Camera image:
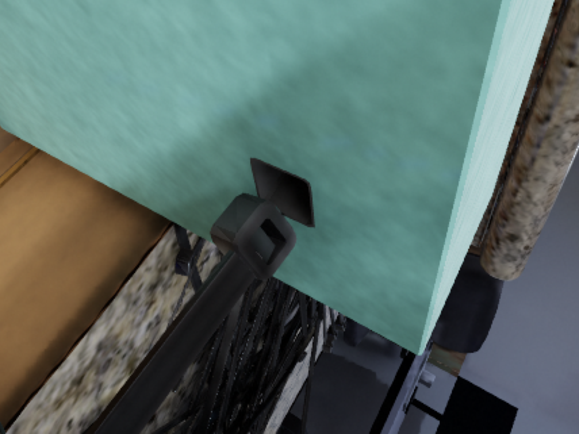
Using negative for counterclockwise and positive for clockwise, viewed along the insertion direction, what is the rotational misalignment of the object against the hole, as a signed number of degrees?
-27°
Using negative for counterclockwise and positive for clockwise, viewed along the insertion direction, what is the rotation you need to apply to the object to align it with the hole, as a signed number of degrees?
+27°
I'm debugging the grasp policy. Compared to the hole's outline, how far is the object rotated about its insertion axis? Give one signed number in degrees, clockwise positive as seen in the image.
-27°
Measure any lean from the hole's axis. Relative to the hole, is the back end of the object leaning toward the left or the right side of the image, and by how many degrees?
Toward the left side, 3 degrees
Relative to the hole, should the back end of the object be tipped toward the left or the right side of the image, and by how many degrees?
Toward the right side, 3 degrees
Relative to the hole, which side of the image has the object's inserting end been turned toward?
Right
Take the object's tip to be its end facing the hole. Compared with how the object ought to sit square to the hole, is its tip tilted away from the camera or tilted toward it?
Toward it
